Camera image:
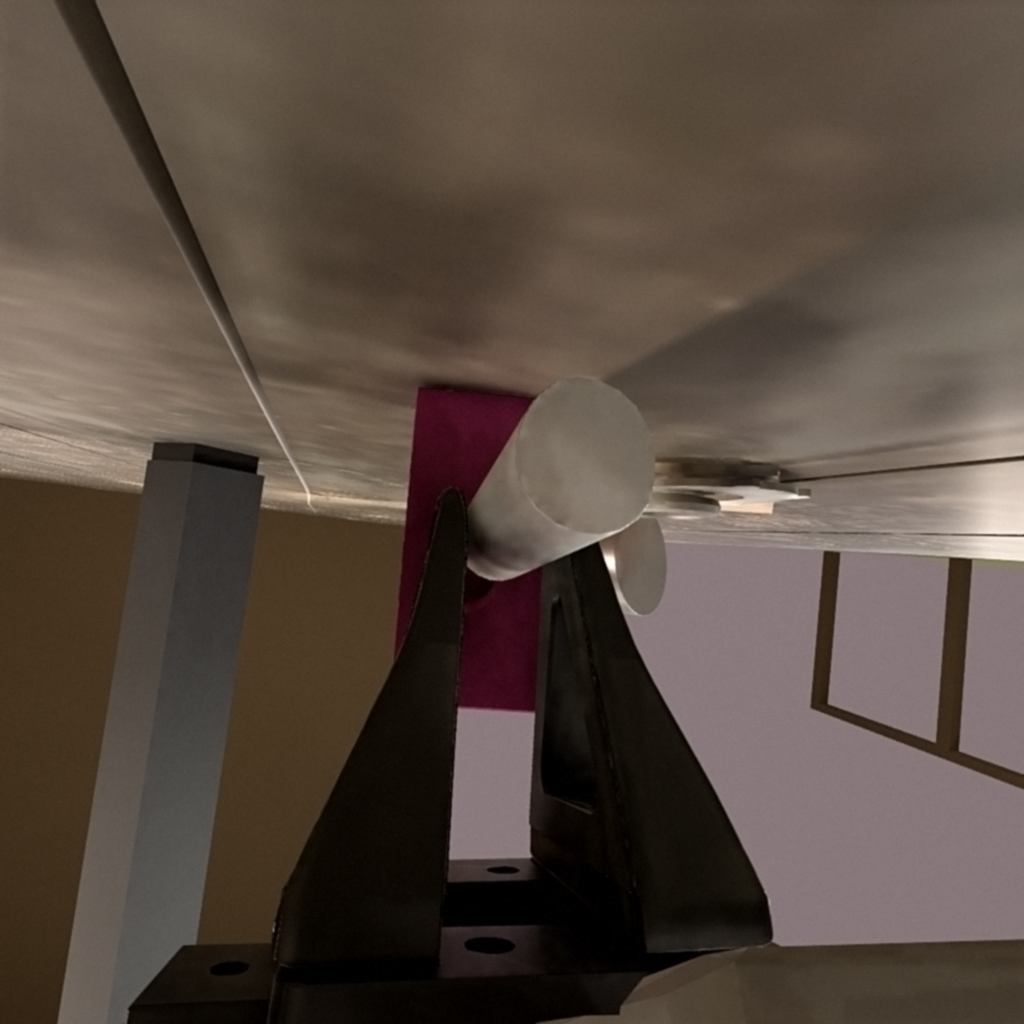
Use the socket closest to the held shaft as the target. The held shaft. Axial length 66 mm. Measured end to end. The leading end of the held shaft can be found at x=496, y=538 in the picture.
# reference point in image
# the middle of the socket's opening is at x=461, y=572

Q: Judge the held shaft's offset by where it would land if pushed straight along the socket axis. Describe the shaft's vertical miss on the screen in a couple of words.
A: Too far up
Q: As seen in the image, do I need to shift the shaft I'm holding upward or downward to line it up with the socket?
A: downward
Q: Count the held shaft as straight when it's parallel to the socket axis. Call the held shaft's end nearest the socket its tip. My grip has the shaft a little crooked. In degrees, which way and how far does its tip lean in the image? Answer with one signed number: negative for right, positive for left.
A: 10°
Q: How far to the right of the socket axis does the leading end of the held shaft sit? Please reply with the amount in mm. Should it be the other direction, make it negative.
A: 8.8
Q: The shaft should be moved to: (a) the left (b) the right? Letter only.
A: a
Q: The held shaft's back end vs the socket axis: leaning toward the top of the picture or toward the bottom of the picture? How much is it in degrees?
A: Up, 9 deg
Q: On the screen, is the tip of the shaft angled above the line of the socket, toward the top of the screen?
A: No
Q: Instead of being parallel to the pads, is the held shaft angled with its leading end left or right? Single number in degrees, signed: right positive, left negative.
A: -1
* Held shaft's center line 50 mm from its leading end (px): x=562, y=485
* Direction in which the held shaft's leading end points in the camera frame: [-0.23, 0.20, 0.95]
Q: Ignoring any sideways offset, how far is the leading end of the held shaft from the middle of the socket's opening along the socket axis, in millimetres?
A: Unclear when looking along the axis: roughly 12 to 28 mm. A look from the side would help.
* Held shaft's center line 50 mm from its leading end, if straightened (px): x=505, y=535
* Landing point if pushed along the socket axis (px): x=494, y=539
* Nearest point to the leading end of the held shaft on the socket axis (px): x=458, y=576
